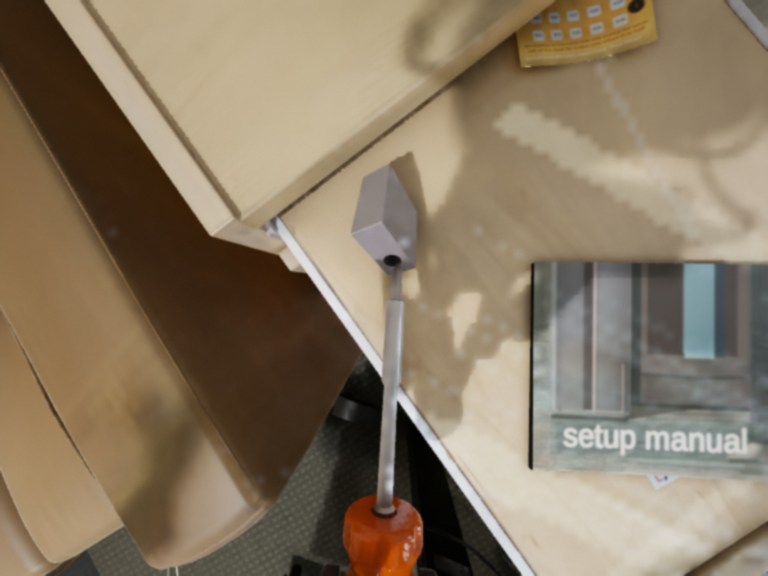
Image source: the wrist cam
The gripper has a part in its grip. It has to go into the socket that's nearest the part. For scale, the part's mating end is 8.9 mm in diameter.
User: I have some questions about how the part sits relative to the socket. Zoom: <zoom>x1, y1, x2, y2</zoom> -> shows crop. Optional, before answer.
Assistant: <zoom>360, 230, 460, 330</zoom>
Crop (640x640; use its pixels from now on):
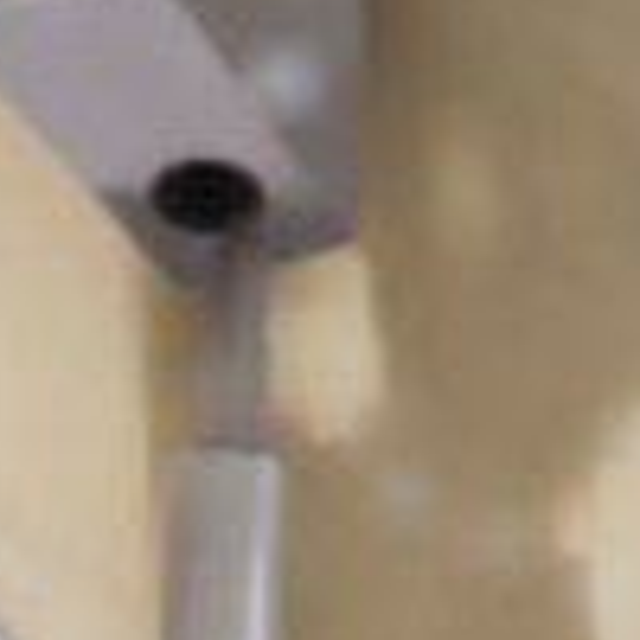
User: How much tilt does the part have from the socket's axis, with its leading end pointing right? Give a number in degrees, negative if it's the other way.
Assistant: -1
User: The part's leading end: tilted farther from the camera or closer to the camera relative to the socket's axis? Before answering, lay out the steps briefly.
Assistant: If it were straight, the part would be seen about 52° from end-on
It's seen about 64° from end-on
Its tail end leans 64 - 52 = 12° farther from the camera, so its leading end points closer to the camera
=> Closer
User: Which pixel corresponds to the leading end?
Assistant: (240, 216)
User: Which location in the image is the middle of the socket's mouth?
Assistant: (207, 197)
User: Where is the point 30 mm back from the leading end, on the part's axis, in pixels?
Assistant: (222, 565)
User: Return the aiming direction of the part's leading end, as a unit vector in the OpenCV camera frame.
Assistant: [0.07, -0.94, 0.34]
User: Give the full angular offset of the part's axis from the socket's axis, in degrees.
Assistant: 12 deg
